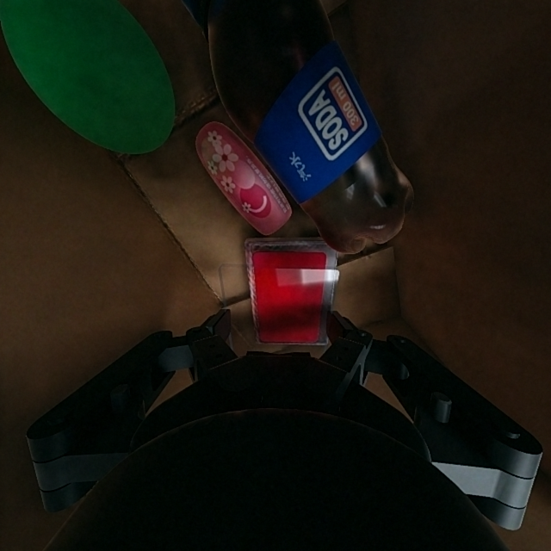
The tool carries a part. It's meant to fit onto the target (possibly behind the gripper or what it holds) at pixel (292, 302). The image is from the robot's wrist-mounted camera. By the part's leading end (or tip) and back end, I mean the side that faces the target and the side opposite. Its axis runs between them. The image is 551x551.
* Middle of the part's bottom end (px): (279, 332)
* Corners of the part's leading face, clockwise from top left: (220, 263), (341, 265), (319, 378), (237, 376)
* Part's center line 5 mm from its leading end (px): (279, 336)
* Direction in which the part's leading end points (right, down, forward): [0.02, -0.46, 0.89]
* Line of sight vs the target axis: 37°
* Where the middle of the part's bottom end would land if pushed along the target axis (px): (279, 307)
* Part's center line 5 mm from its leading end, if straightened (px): (279, 336)

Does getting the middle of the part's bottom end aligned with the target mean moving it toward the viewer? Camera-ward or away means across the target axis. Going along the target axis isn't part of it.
Yes

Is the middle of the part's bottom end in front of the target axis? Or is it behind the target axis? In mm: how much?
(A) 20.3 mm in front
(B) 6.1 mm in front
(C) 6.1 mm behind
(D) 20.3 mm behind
C

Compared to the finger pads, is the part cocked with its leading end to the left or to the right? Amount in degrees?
Hard to tell from this view: somewhere between 5° left and 31° right. A closer look or another angle would help.

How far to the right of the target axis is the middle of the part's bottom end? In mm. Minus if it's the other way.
-13.7

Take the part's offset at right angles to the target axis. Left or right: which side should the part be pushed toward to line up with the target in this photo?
right
